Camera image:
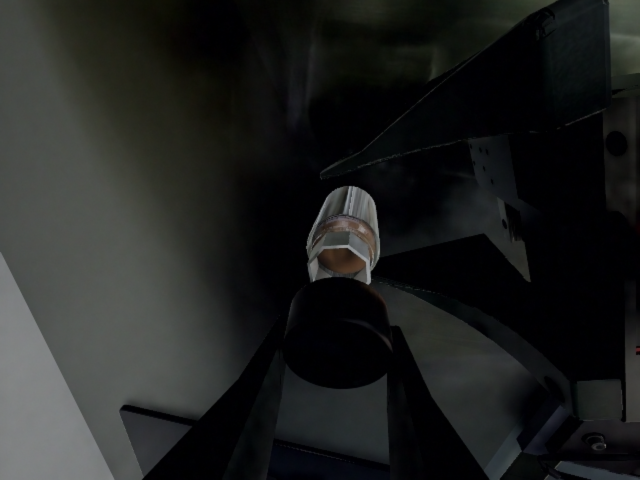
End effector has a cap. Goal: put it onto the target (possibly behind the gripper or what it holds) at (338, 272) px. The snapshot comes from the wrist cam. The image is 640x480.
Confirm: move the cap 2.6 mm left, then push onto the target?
No. Swing the cap's back end 5.0° left and 5.8° closer to the camera, pivoting on its leading end. Then make that move, and guide it straight on.
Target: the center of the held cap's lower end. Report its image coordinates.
(338, 314)
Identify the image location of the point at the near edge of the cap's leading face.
(344, 276)
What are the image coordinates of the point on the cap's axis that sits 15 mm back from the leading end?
(337, 347)
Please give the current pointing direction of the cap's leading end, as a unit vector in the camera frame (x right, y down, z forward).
[0.07, -0.52, 0.85]
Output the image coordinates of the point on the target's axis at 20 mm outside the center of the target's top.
(334, 298)
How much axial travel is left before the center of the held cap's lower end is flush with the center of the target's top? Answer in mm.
27.9 mm
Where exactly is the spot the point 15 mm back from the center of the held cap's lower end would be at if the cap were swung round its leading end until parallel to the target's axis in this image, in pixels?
(334, 344)
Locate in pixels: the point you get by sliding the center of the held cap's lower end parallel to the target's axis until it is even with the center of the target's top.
(343, 274)
